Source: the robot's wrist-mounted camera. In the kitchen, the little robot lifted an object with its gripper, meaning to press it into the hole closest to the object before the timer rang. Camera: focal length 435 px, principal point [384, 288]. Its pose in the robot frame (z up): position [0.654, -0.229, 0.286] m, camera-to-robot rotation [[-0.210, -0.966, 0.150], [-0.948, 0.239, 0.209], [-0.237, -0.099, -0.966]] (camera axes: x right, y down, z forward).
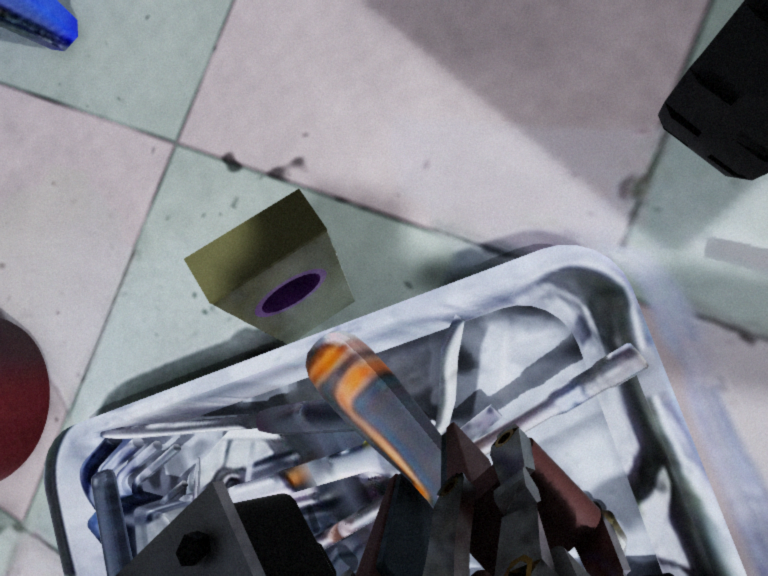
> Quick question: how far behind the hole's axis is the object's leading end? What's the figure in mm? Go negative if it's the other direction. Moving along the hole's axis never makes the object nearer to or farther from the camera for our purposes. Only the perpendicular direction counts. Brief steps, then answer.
Leading end at [318, 341], hole at [291, 293]
Gap along the axis ≈ 24.4 mm
Pushed straight in, it lands at [288, 294]
Its miss has a component of 1.1 px toward the viewer
Scale that way ≈ 0.75 px/mm
Offset = 1.1 / 0.75 = 1.5 mm
Final answer: -1.5
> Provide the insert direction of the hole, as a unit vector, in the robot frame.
[0.92, 0.39, 0.00]
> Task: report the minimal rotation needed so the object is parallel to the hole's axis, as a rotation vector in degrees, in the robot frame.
[-3, 7, -8]
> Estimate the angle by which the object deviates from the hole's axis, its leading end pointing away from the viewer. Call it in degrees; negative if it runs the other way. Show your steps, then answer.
If it were straight, the object would be seen about 78° from end-on
It's seen about 83° from end-on
Its rear end leans 83 - 78 = 5° away from the viewer, so its leading end points toward the viewer
Final answer: -5
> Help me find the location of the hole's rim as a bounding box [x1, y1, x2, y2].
[261, 273, 320, 312]
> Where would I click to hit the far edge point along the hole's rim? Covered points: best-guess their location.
[297, 301]
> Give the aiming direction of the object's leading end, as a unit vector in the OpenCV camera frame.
[-0.69, -0.72, 0.11]
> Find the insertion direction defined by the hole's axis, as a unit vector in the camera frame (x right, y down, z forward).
[-0.56, -0.80, 0.22]
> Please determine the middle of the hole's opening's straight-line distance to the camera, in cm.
19.3 cm
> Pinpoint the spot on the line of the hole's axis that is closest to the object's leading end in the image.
[321, 339]
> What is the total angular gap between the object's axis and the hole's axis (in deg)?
11
